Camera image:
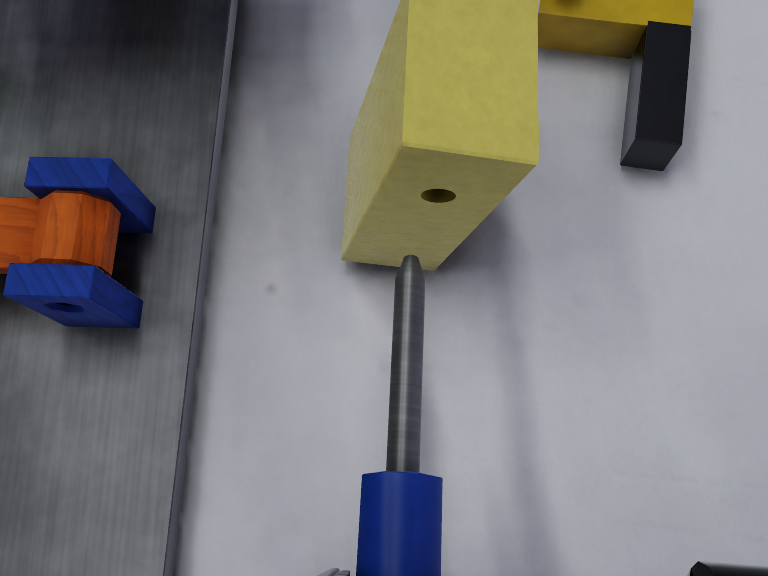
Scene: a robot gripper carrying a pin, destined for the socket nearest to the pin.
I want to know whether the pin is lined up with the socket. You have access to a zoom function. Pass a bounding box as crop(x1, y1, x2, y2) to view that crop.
crop(310, 110, 580, 380)
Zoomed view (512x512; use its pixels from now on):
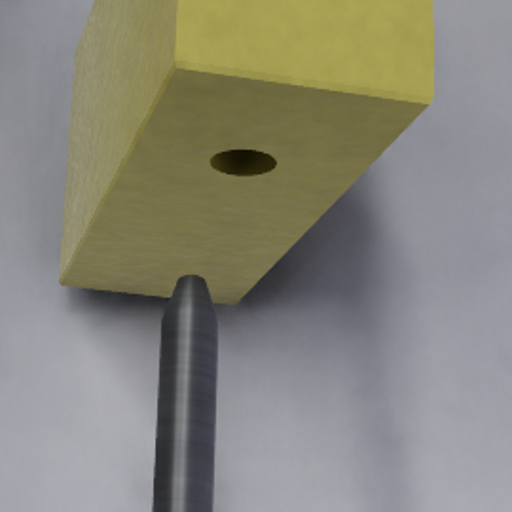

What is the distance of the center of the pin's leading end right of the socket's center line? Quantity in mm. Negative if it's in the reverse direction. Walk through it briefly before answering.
Leading end at (191, 278), socket at (243, 162)
Gap along the axis ≈ 13.6 mm
Pushed straight in, it lands at (196, 159)
Its miss has a component of 46.4 px left
Scale that way ≈ 9.28 px/mm
Offset = 46.4 / 9.28 = 5.0 mm
Answer: -5.0

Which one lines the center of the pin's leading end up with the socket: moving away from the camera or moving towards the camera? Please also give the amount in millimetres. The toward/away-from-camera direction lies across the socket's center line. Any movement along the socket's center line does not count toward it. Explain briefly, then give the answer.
Leading end at (191, 278), socket at (243, 162)
Gap along the axis ≈ 13.6 mm
Pushed straight in, it lands at (196, 159)
Its miss has a component of 2.3 px towards the camera
Scale that way ≈ 3.68 px/mm
Offset = 2.3 / 3.68 = 0.6 mm
Answer: 0.6 mm away

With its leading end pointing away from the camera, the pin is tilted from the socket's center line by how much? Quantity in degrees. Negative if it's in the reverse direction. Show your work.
Leading end at (191, 278)
20 mm back along its center line: (184, 460)
If it were straight, that would be at (183, 466)
The difference has a component of 4.6 px towards the camera
At about 1.92 px/mm, that's 4.6 / 1.92 = 2.4 mm
Its tail end leans asin(2.4 / 20) = 7° that way, so its leading end points away from the camera
Answer: 7

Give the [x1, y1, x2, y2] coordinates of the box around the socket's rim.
[209, 149, 276, 175]

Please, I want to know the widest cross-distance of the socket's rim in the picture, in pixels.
67

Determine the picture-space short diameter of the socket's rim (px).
26

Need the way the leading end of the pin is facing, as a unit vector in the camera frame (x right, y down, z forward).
[0.05, -0.92, 0.39]
